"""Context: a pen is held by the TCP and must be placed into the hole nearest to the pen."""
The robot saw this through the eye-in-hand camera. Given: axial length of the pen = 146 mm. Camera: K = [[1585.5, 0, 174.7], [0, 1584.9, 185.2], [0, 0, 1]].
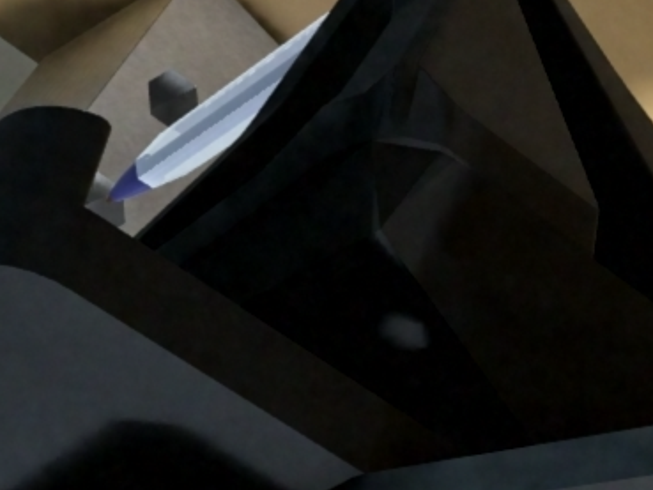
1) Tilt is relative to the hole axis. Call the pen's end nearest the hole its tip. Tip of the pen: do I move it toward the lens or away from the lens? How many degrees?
Away from the lens, 3°
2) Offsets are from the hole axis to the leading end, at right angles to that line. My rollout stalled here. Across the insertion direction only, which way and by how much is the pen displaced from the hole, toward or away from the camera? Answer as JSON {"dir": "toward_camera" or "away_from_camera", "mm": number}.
{"dir": "toward_camera", "mm": 2}
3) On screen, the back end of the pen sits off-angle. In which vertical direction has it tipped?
Up
